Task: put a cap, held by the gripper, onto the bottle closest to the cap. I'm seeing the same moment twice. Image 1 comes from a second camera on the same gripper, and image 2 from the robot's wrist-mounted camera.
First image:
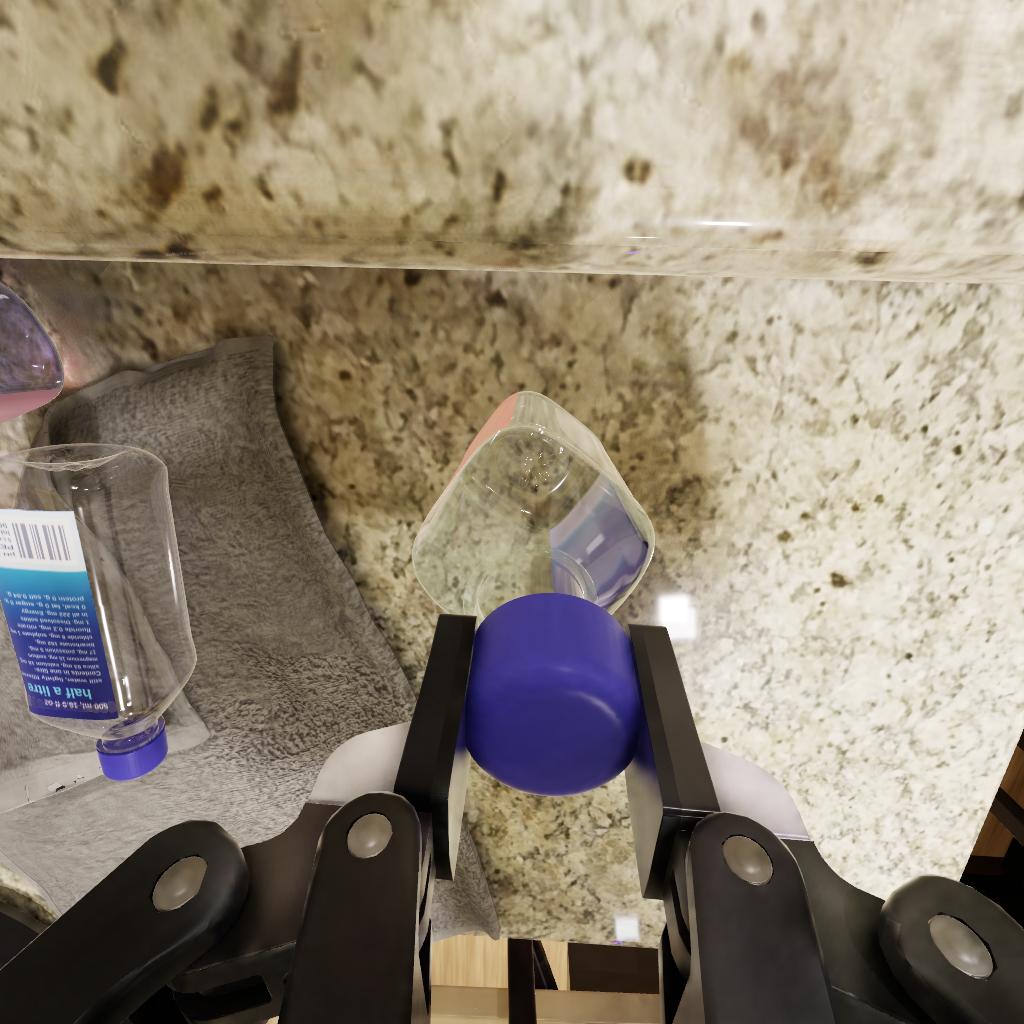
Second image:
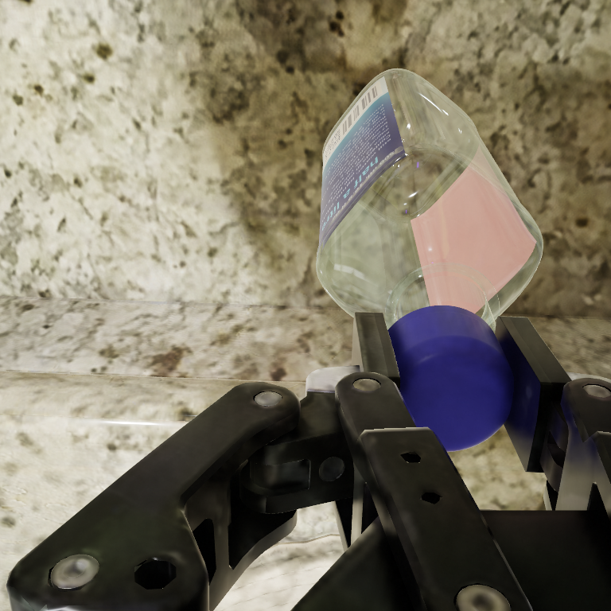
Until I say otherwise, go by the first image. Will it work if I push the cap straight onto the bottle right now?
No. Tilt the cap's rear end 6° towards the camera, pivoting on its leading end. Shift the cap 4.1 mm left. Then guide it straight on.
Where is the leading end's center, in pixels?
[550, 659]
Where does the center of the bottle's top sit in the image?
[529, 640]
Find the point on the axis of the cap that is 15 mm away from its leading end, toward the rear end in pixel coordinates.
[550, 719]
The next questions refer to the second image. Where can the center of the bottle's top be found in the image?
[449, 342]
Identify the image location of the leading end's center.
[437, 360]
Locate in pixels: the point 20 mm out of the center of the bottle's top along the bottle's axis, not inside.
[461, 390]
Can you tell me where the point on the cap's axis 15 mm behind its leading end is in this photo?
[447, 392]
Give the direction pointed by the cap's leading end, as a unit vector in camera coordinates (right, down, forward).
[0.02, -0.41, 0.91]
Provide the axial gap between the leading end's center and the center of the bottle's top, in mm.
7.3
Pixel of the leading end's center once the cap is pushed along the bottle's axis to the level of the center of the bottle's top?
[433, 344]
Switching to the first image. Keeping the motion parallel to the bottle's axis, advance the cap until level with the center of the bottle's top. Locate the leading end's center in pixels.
[549, 638]
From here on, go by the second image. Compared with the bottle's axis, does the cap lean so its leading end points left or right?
left
